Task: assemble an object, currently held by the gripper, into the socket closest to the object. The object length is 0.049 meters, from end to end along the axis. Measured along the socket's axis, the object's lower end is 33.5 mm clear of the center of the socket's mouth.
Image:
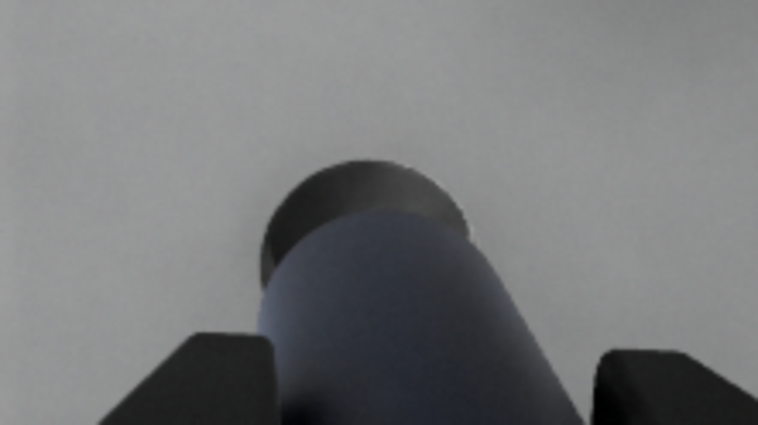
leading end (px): (384, 335)
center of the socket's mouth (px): (369, 268)
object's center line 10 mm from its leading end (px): (398, 377)
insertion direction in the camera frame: [0.09, -0.02, 1.00]
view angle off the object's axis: 14.3°
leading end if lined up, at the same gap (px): (375, 393)
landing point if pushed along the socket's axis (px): (376, 222)

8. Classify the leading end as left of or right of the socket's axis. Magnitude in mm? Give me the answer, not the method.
0.5 mm right

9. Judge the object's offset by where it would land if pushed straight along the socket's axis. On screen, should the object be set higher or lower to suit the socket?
lower

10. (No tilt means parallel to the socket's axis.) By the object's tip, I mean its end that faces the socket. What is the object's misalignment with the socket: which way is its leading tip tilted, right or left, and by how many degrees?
Left, 3.6 degrees

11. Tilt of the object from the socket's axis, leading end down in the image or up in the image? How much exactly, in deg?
1.2° down
